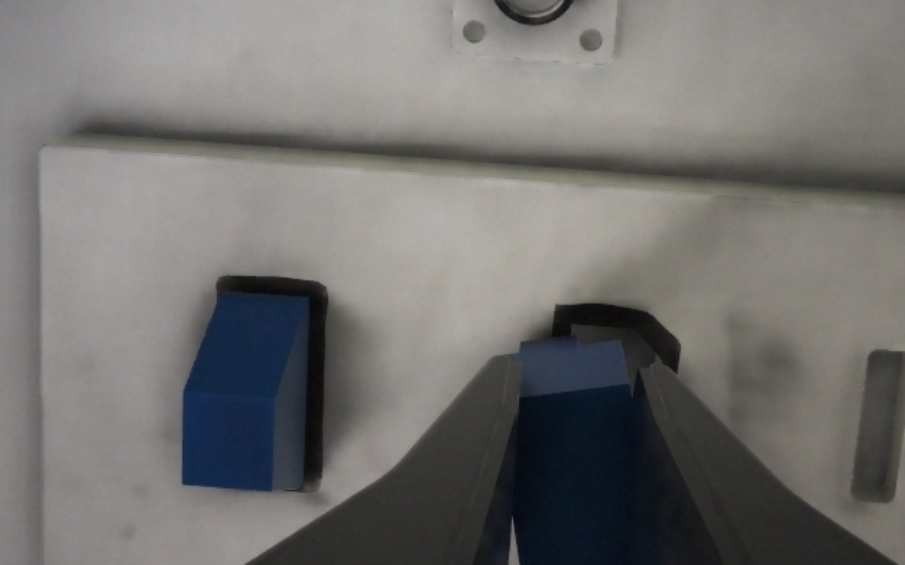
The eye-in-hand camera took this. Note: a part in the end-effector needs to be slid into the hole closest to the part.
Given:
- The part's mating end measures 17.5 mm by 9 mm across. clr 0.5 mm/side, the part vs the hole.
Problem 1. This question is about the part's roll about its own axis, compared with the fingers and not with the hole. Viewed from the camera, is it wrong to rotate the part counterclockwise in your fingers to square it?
Yes
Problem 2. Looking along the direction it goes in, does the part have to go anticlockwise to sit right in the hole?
No
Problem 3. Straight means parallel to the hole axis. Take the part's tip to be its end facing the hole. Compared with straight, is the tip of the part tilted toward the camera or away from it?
The tip is tilted 2° away from the camera.
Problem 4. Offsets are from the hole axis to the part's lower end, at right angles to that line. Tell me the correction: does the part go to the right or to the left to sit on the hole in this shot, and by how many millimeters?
To the right, 4 millimeters
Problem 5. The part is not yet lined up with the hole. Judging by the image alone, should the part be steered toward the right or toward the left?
Toward the right
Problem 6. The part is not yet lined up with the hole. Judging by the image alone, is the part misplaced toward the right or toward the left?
Toward the left
